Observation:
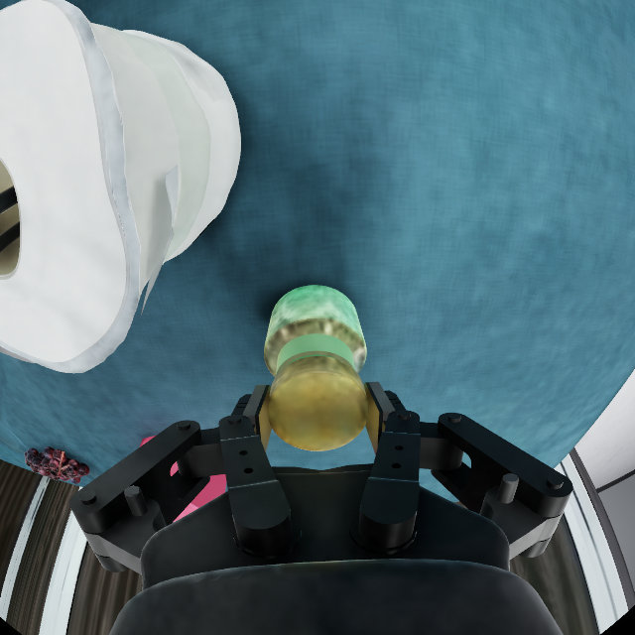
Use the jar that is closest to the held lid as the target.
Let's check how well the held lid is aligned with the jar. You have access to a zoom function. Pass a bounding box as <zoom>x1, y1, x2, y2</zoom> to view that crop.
<zoom>210, 300, 370, 460</zoom>
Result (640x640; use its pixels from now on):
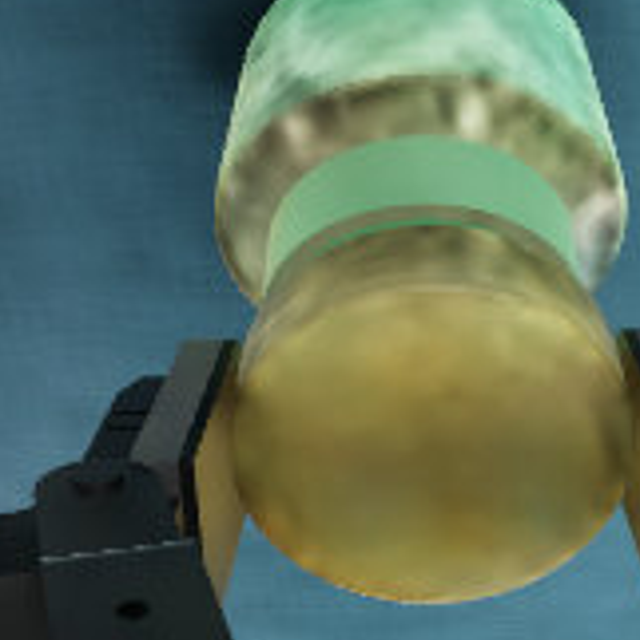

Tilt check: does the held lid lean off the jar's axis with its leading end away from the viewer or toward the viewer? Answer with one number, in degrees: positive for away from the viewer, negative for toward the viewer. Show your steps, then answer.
Leading end at (429, 389)
10 mm back along its center line: (431, 438)
If it were straight, that would be at (431, 453)
The difference has a component of 13.0 px toward the viewer
At about 5.06 px/mm, that's 13.0 / 5.06 = 2.6 mm
Its tail end leans asin(2.6 / 10) = 15° that way, so its leading end points away from the viewer
Final answer: 15
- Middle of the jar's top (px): (423, 322)
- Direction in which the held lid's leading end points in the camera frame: [-0.02, -0.36, 0.93]
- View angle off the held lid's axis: 35°
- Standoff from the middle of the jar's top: 12.1 mm
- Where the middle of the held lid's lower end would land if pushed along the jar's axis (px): (427, 319)
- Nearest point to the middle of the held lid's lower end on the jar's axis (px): (425, 393)
